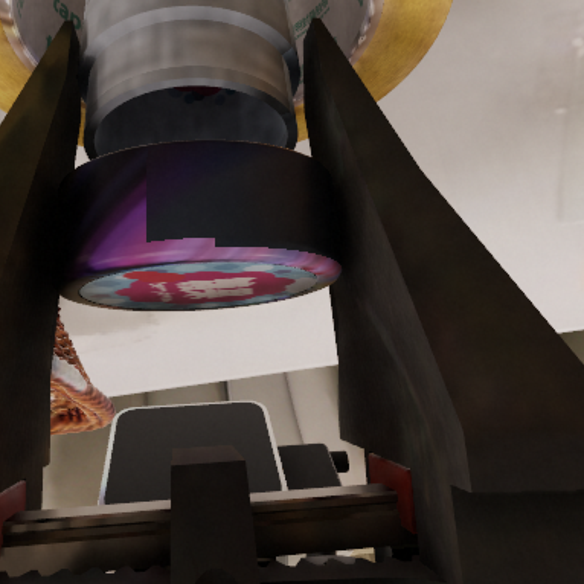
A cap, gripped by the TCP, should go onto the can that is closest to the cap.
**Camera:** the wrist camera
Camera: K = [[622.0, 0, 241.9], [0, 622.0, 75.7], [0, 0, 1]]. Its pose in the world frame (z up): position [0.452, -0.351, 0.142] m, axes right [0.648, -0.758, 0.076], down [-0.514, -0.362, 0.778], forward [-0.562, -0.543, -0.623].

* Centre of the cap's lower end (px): (197, 192)
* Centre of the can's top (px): (192, 144)
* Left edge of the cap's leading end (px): (60, 197)
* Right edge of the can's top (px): (298, 140)
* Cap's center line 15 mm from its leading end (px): (199, 275)
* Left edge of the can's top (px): (82, 149)
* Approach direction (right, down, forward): [-0.08, -0.78, 0.62]
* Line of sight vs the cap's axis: 71°
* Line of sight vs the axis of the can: 57°
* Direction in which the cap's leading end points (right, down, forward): [-0.06, -0.87, 0.48]
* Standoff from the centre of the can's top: 0.80 cm
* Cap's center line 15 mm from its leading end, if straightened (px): (200, 271)

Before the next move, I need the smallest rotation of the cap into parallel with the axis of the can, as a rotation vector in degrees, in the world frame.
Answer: [-6, 8, 0]

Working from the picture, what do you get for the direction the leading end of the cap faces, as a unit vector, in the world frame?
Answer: [0.14, 0.10, -0.99]

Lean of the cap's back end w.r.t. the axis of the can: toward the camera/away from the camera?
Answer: Away

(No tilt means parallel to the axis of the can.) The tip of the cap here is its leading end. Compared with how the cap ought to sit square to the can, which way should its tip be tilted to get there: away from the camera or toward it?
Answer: Away from the camera

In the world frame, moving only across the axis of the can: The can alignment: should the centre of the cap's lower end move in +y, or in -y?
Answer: +y

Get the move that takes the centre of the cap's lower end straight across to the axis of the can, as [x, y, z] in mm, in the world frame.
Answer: [2.4, 2.8, 0.0]
